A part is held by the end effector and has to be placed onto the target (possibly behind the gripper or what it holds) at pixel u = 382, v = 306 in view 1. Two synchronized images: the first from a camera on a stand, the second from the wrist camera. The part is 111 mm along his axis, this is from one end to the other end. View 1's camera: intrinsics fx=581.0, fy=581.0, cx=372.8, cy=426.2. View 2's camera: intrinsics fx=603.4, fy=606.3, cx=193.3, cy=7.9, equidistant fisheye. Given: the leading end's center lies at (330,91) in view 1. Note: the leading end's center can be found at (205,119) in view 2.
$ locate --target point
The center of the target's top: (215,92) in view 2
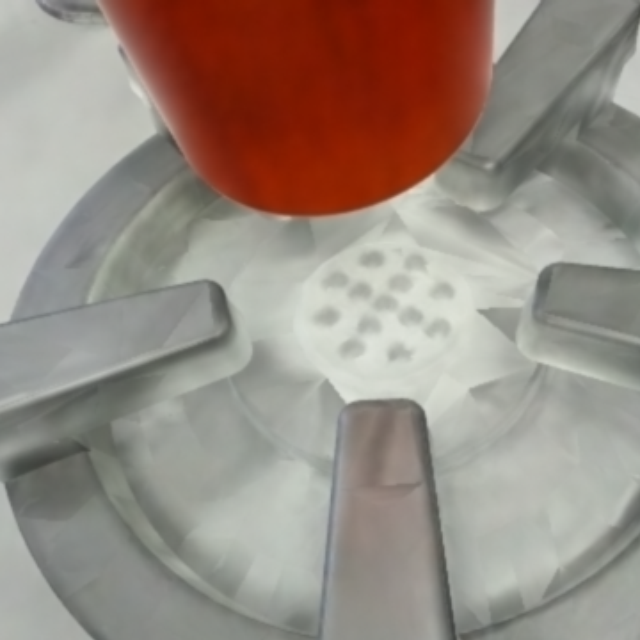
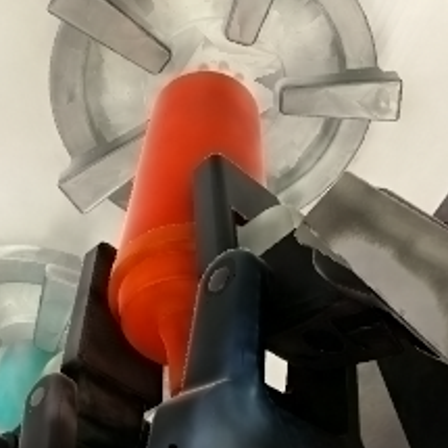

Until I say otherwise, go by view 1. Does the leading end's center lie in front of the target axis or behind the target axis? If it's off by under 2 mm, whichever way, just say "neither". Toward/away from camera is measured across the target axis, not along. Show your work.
View 1: leading end at (330,91), target at (382,306)
View 2: leading end at (205,119), target at (215,92)
Let g be the gap along the axis, d the offset away from view 1's camera, and s the offset to the right in view 1
s ≈ -3.5 mm
In view 1 it looks 24.2 mm out along the axis: 0.58 g + 0.81 d + 0.02 s = 24.2
In view 2 it looks 8.5 mm out along the axis: 0.32 g - 0.91 d - 0.25 s = 8.5
Solving: g = 35.9 mm, d = 4.2 mm
Final answer: behind
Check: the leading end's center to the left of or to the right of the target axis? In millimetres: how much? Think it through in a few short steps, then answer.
Leading end at (330,91), target at (382,306)
Gap along the axis ≈ 35.7 mm
Pushed straight on, it lands at (359,288)
Its miss has a component of 20.7 px to the left
Scale that way ≈ 5.97 px/mm
Offset = 20.7 / 5.97 = 3.5 mm
Final answer: left, 3.5 mm
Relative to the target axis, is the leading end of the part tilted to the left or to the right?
right
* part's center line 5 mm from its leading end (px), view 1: (320,50)
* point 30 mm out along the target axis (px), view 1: (368,155)
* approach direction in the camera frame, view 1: [0.07, 0.41, 0.91]
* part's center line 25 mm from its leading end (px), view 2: (203,158)
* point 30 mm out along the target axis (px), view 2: (219,120)
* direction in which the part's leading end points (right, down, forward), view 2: [0.03, -0.29, 0.96]
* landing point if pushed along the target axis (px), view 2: (203,85)
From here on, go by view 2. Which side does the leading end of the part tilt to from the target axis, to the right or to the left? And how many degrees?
right, 3°
